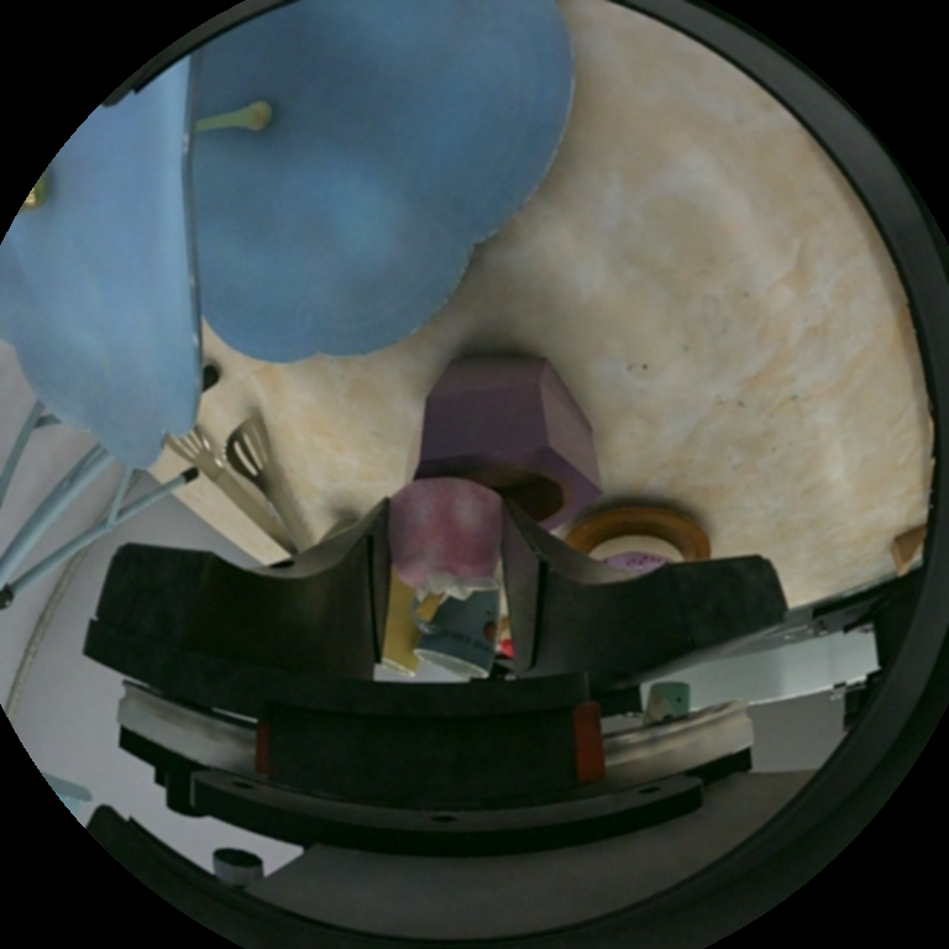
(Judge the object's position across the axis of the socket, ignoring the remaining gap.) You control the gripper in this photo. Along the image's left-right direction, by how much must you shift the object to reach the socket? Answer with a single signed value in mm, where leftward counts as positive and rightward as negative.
-23.7 mm

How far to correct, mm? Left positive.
-23.7 mm

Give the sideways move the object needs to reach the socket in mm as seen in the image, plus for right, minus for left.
+23.7 mm

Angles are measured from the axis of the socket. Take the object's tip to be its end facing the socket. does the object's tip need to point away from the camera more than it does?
no
